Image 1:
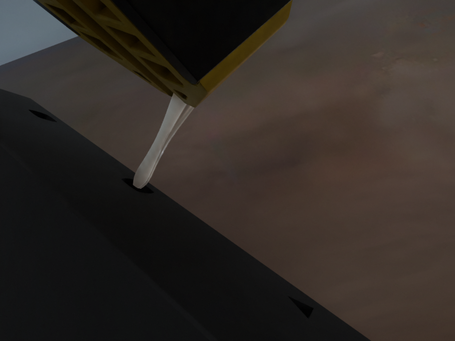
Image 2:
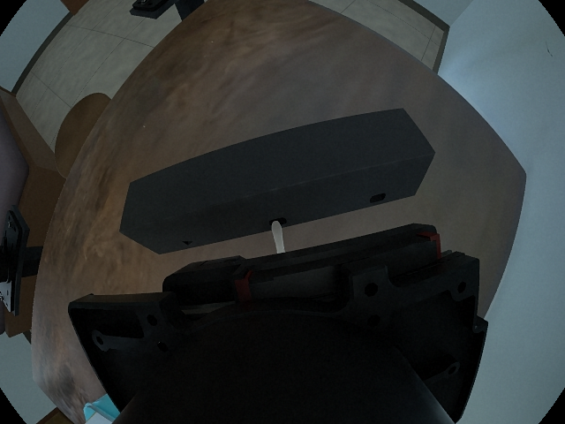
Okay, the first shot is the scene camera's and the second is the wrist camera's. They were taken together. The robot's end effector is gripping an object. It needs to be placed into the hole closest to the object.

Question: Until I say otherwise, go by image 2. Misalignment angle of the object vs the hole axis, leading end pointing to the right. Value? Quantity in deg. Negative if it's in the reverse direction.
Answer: -1

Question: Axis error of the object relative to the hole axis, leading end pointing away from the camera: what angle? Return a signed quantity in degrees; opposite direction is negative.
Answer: -5

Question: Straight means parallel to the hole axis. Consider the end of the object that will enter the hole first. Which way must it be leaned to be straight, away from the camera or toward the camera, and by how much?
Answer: Away from the camera, 5°

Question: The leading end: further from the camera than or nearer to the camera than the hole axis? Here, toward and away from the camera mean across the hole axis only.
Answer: nearer
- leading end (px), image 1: (136, 186)
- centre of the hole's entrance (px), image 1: (137, 185)
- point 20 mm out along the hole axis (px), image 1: (161, 137)
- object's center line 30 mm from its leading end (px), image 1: (176, 114)
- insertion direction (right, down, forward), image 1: [-0.46, 0.88, 0.11]
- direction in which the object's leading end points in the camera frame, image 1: [-0.49, 0.87, 0.02]
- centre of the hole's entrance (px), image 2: (277, 222)
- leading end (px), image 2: (275, 221)
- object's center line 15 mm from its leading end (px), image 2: (279, 243)
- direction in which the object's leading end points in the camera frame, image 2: [-0.18, -0.89, 0.41]
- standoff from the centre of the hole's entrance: 0 mm
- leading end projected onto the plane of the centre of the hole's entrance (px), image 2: (275, 221)
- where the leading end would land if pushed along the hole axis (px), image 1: (136, 187)

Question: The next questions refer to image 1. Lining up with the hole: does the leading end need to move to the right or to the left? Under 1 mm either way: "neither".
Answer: neither

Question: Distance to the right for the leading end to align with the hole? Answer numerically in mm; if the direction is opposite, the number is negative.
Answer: 0

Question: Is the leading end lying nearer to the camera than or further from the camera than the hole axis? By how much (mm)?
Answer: nearer, 2 mm
